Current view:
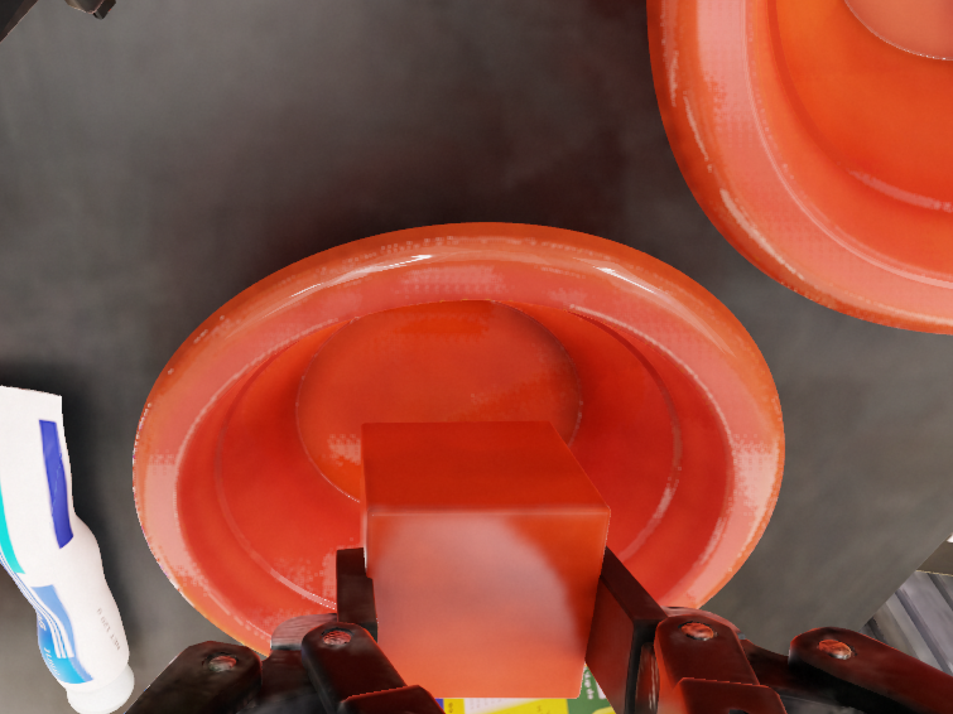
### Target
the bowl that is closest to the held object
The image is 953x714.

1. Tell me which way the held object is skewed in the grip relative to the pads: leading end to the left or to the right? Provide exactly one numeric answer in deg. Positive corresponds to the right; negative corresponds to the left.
1

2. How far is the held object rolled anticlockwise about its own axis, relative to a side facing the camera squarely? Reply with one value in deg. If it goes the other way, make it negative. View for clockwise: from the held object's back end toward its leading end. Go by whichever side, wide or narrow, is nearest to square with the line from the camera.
-17

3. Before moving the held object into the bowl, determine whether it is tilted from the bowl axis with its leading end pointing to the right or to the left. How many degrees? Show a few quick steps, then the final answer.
Leading end at (449, 504)
30 mm back along its center line: (468, 568)
If it were straight, that would be at (456, 597)
The difference has a component of 12.9 px to the right
At about 4.54 px/mm, that's 12.9 / 4.54 = 2.8 mm
Its back end leans asin(2.8 / 30) = 5° that way, so its leading end points to the left
Final answer: left, 5 degrees

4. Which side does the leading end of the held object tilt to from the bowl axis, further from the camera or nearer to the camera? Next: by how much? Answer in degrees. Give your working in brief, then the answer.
Leading end at (449, 504)
30 mm back along its center line: (468, 568)
If it were straight, that would be at (456, 597)
The difference has a component of 23.8 px nearer to the camera
At about 2.85 px/mm, that's 23.8 / 2.85 = 8.4 mm
Its back end leans asin(8.4 / 30) = 16° that way, so its leading end points further from the camera
Final answer: further, 16 degrees

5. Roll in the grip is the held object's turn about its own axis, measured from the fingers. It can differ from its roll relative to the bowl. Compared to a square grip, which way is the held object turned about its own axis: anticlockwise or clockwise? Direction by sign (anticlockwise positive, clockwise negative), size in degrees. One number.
-1

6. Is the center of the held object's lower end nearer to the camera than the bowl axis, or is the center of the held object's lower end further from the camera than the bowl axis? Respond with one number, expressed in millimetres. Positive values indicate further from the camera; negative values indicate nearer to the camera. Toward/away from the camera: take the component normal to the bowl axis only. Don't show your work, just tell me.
-19.4

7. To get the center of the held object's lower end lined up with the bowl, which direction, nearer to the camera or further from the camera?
further
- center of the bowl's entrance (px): (440, 532)
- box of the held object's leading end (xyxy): [359, 418, 551, 581]
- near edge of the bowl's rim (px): (424, 298)
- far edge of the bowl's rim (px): (451, 677)
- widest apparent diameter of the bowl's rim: 544 px
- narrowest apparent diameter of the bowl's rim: 373 px
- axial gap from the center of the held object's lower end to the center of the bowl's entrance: 8.8 mm
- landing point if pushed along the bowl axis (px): (448, 481)
